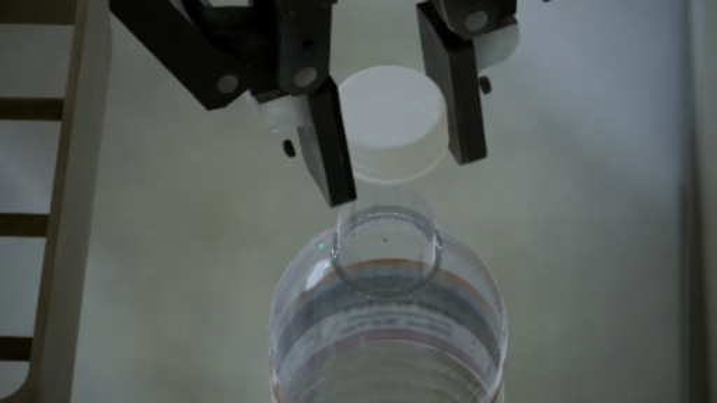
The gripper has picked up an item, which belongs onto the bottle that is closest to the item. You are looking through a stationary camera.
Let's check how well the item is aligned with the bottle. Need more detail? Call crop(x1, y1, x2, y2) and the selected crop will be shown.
crop(210, 60, 520, 370)
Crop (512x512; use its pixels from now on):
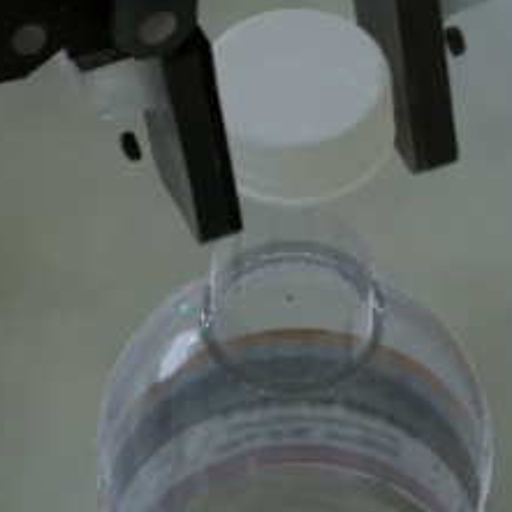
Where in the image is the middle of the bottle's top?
(292, 311)
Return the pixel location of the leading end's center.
(296, 133)
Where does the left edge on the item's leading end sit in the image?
(197, 135)
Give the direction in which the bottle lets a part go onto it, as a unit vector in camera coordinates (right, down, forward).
[0.01, 0.60, 0.80]
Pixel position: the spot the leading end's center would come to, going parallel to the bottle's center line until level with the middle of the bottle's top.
(297, 309)
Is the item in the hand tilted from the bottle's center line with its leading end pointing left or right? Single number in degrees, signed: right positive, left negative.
+1
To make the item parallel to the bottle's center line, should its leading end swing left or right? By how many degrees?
1° left
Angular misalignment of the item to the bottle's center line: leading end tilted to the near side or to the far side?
Near side
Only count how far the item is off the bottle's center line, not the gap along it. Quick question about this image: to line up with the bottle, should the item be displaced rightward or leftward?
It should be displaced leftward.
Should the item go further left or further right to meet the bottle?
left
